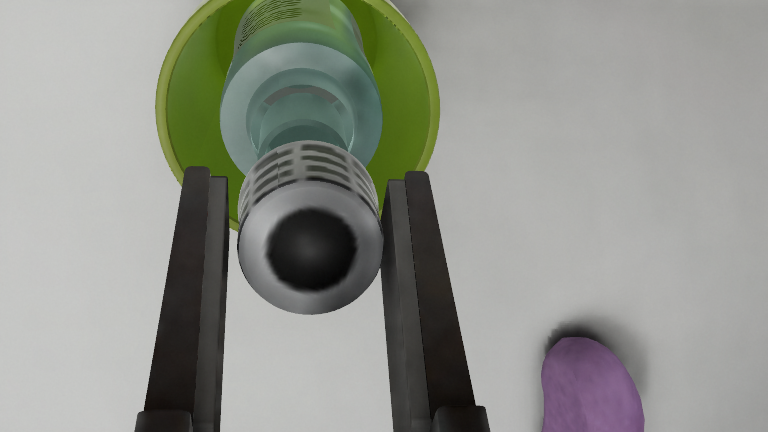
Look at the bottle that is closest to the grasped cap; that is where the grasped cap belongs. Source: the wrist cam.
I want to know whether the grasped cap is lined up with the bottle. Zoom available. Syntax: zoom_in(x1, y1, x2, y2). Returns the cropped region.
zoom_in(160, 70, 440, 350)
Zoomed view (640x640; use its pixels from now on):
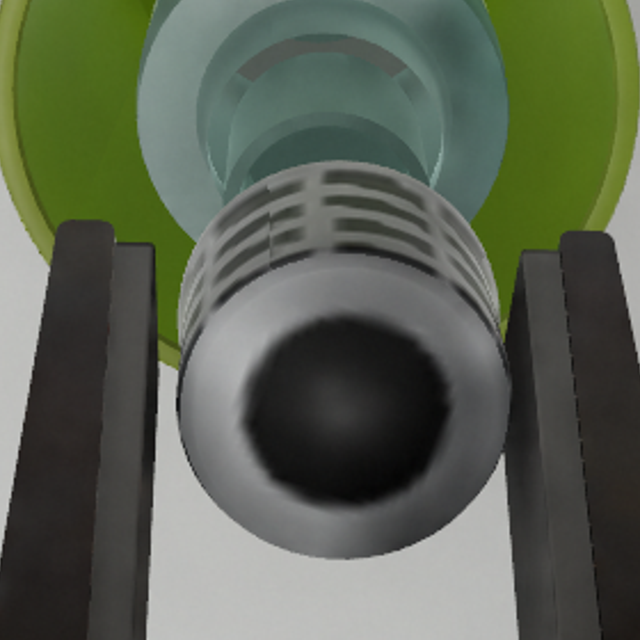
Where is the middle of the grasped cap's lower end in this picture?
(339, 315)
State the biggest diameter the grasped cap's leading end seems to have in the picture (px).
319
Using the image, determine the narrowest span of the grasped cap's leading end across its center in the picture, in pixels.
299
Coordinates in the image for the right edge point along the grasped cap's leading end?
(497, 305)
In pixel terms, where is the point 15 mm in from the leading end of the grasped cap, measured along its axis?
(344, 375)
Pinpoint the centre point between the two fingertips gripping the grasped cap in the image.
(335, 310)
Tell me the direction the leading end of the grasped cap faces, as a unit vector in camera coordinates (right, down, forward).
[-0.10, -0.32, 0.94]
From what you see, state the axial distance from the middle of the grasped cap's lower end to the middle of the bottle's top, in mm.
20.6
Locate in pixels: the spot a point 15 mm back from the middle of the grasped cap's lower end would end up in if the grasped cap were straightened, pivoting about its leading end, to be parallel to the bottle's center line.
(344, 388)
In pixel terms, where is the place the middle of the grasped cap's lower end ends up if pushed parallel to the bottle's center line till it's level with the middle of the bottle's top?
(334, 232)
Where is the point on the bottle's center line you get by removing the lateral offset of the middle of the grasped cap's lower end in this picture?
(333, 294)
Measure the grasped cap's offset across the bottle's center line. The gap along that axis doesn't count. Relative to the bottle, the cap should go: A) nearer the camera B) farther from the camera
A
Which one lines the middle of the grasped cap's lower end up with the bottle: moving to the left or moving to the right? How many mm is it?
0.4 mm left
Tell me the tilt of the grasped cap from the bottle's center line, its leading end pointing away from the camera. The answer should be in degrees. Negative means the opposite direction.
4.3
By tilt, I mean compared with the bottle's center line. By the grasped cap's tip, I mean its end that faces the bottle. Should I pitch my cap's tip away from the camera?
No.
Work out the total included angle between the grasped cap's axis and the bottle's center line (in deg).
4.3
